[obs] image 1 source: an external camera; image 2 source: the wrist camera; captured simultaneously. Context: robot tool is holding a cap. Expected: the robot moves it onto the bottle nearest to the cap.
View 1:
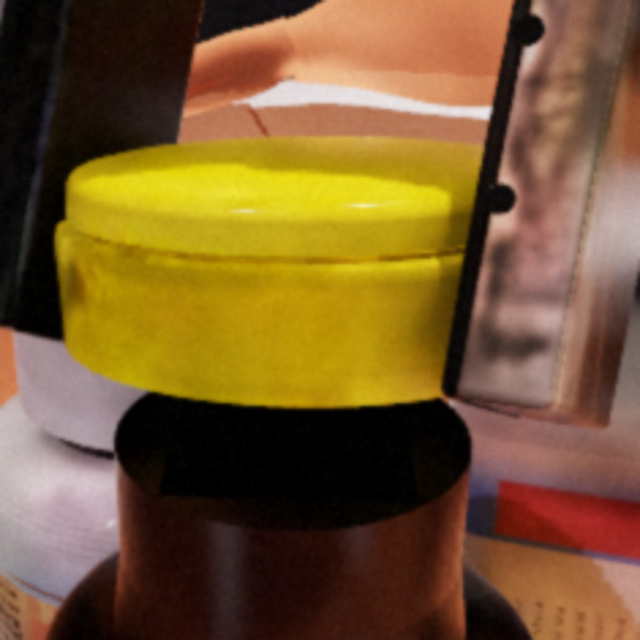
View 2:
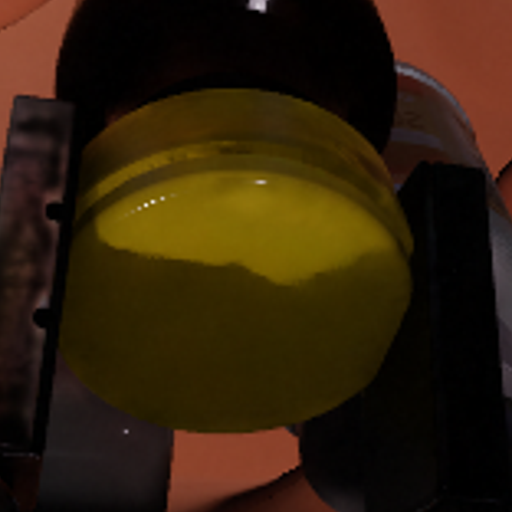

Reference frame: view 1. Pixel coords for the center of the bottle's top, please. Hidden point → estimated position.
(288, 434)
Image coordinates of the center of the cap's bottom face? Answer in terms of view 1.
(296, 332)
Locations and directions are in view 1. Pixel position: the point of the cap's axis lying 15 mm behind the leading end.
(301, 155)
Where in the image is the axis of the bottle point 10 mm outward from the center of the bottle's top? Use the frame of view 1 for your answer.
(290, 332)
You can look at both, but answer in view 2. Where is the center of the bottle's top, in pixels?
(229, 191)
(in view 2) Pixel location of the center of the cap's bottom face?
(226, 235)
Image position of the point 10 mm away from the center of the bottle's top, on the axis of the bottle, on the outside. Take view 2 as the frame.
(230, 233)
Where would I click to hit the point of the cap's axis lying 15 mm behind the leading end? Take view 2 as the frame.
(232, 328)
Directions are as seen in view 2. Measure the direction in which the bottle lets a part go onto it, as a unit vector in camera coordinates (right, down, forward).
[-0.02, -0.55, 0.84]
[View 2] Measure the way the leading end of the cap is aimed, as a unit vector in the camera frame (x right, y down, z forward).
[-0.05, -0.67, 0.74]
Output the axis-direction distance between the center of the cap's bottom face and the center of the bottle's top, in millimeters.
9.9 mm
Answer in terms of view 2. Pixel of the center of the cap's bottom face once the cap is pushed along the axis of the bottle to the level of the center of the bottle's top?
(225, 194)
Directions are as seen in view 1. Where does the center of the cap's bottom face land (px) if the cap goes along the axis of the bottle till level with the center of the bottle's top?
(294, 433)
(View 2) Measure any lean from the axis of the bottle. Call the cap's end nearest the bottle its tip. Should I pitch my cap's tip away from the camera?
Yes.
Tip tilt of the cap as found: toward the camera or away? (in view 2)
As found, the tip is tilted 9° toward the camera.
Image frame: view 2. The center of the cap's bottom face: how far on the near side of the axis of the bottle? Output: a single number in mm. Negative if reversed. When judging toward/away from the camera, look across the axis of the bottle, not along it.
-0.3
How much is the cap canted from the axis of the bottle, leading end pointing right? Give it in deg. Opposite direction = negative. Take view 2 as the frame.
-1
